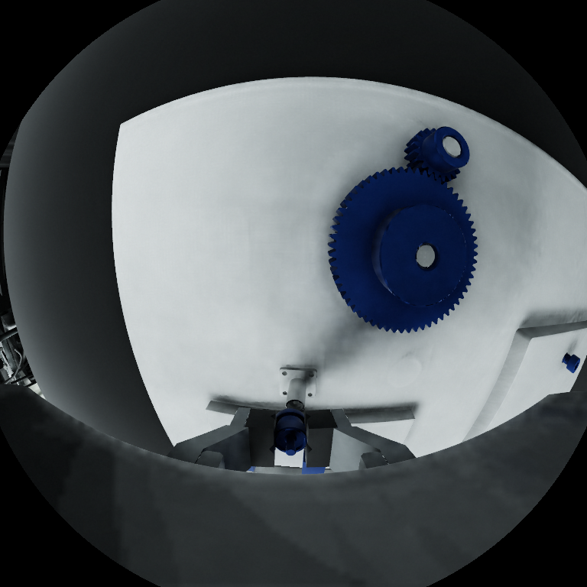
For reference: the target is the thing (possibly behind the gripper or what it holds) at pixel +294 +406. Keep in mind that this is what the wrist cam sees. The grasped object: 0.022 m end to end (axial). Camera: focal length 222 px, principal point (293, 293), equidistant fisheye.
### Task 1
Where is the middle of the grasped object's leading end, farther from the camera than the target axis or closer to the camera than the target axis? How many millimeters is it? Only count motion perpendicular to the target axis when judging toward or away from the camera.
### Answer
farther, 5.1 mm
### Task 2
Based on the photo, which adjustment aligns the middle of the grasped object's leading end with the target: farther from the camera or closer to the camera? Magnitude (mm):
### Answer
closer, 5.1 mm
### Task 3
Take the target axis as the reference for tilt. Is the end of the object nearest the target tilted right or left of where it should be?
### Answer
left
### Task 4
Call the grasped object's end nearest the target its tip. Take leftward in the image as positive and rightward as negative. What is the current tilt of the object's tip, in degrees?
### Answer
4.8°
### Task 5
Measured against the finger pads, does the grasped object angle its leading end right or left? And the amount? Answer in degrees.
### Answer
0.0°
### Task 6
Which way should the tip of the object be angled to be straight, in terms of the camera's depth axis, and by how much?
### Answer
Toward the camera, 18.3°
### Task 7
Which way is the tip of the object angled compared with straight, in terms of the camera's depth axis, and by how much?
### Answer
Away from the camera, 18.3°
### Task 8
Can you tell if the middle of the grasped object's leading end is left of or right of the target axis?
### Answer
left
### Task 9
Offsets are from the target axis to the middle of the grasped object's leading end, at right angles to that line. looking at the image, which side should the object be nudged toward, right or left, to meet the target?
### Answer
right
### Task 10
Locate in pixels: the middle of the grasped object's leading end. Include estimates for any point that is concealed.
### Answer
(290, 421)
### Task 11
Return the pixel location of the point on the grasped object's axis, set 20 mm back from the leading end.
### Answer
(290, 449)
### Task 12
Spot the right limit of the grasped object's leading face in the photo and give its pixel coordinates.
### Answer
(306, 422)
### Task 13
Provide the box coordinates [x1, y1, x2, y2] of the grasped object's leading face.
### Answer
[273, 407, 306, 434]
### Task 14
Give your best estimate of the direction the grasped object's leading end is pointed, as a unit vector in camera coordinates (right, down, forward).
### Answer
[-0.02, 0.03, 1.00]
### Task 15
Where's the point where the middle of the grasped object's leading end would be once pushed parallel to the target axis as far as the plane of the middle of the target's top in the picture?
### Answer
(291, 413)
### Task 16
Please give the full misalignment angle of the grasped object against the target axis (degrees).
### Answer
18.9°
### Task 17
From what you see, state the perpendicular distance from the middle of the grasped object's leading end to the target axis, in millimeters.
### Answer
5.2 mm
